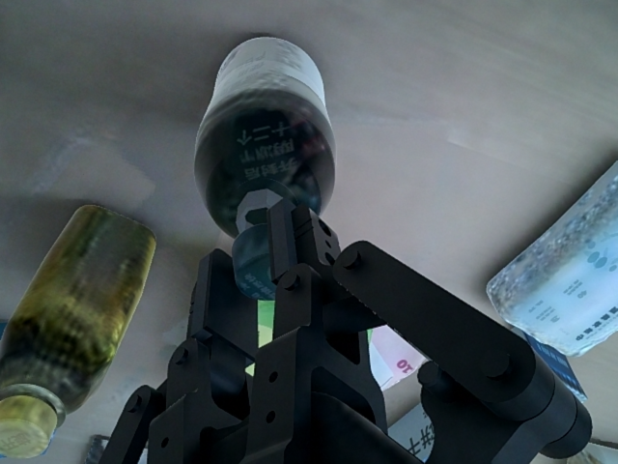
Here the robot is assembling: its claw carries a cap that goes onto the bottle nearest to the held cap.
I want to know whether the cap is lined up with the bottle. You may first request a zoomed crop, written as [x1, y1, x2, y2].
[200, 150, 370, 320]
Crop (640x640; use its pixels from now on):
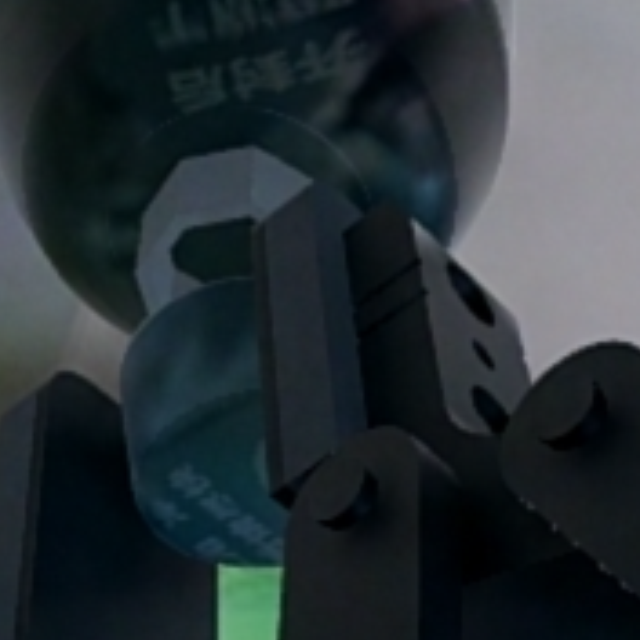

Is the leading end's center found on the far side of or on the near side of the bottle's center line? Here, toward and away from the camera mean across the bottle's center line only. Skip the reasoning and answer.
near side

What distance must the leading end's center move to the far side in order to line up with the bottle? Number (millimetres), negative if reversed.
2.9

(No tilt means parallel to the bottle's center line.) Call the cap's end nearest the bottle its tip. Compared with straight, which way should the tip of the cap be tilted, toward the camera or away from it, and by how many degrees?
Away from the camera, 8.3°

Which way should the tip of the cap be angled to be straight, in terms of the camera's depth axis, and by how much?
Away from the camera, 8.3°

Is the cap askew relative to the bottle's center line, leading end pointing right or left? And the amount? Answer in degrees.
left, 8.0 degrees

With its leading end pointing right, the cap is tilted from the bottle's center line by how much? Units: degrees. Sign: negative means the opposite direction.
-8.0

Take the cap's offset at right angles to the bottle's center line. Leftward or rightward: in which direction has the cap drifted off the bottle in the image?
Rightward

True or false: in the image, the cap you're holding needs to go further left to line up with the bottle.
True

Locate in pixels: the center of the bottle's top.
(234, 288)

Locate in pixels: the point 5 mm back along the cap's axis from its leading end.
(258, 406)

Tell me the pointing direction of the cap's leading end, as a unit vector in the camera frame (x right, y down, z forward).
[-0.17, -0.65, 0.74]

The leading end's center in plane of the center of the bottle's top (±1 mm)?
no

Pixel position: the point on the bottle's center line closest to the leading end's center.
(228, 393)

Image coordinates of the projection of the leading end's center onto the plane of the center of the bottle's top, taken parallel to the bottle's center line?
(257, 264)

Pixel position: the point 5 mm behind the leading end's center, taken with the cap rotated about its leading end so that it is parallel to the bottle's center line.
(251, 400)
